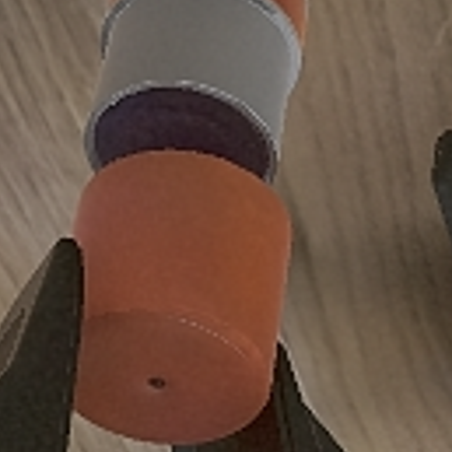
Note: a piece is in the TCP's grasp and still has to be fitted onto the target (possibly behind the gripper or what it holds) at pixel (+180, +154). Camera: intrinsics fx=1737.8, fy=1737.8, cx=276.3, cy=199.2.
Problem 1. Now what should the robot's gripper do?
Move the piece 2 mm left and 6 mm closer to the camera. Then guide it straight on.
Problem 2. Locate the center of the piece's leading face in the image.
(184, 225)
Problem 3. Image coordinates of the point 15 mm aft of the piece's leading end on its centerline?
(168, 318)
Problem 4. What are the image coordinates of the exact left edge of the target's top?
(82, 135)
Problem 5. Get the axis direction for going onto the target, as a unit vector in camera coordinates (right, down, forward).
[0.10, -0.72, 0.69]
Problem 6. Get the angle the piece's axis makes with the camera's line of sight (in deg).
48
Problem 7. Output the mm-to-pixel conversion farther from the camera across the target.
5.6
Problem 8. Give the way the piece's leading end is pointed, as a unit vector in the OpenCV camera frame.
[0.09, -0.73, 0.68]
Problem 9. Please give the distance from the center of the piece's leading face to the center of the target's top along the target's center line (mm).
7
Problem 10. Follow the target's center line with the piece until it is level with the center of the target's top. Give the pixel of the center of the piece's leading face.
(191, 188)
